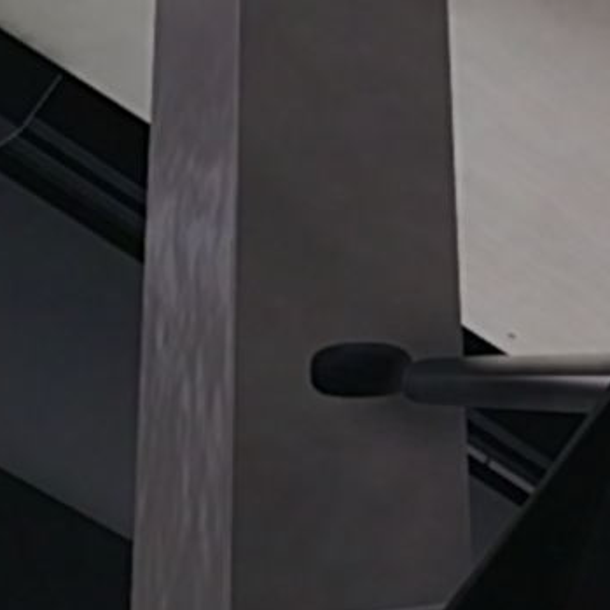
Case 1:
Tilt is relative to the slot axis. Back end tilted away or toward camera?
toward
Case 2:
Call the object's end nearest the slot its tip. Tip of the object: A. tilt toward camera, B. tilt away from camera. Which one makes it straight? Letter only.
A
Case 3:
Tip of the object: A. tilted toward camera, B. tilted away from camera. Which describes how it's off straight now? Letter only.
B
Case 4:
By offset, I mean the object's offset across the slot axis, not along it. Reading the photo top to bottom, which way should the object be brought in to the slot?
Toward the top
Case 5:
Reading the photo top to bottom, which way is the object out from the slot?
Toward the bottom
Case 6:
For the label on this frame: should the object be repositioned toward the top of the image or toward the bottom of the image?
Top
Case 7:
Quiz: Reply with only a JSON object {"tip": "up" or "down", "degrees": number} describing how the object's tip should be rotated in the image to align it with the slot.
{"tip": "down", "degrees": 5}
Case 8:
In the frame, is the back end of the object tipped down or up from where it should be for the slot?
down
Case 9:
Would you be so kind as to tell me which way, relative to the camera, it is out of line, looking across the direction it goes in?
Away from the camera
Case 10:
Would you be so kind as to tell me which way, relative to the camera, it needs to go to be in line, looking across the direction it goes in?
Toward the camera
